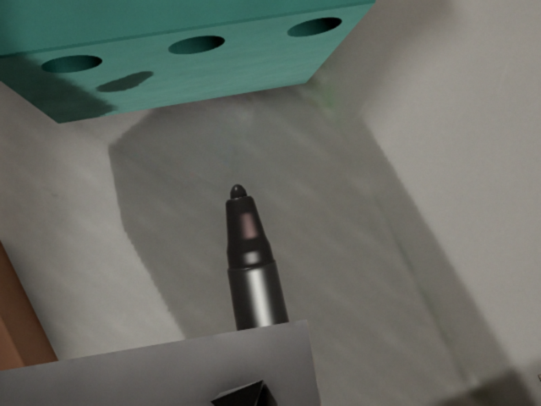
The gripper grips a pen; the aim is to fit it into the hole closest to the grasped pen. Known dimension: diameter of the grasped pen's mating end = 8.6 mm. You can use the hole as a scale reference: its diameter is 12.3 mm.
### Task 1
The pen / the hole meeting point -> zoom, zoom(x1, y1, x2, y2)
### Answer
zoom(0, 0, 330, 330)
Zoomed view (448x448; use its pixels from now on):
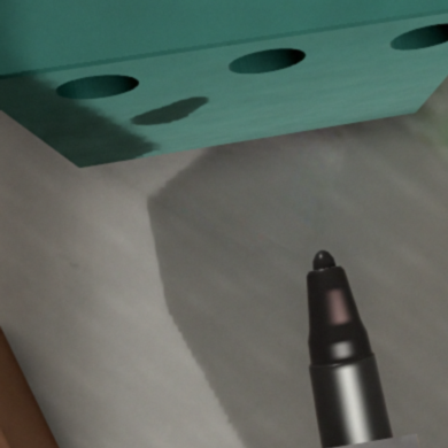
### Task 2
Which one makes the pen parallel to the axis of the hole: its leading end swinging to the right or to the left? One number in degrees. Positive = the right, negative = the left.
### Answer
0
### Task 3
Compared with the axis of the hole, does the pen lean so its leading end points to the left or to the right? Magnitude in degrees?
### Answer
0 degrees
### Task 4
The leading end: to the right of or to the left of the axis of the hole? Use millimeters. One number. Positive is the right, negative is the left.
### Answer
2.8
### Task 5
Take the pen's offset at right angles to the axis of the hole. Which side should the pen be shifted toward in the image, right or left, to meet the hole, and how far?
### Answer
Left, 2.8 mm
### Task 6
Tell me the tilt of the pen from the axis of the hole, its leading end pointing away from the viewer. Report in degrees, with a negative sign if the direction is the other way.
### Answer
-2
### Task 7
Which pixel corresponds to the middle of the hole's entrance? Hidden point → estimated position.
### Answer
(267, 61)
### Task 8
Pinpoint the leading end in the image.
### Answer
(321, 250)
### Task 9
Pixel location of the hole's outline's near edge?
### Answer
(264, 50)
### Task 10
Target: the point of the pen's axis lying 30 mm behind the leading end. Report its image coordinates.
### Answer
(356, 436)
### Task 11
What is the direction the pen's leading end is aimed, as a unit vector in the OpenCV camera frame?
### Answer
[-0.18, -0.98, -0.03]
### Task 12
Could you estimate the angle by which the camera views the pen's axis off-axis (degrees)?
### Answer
89 degrees
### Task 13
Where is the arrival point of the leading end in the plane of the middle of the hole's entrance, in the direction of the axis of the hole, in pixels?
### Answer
(284, 58)
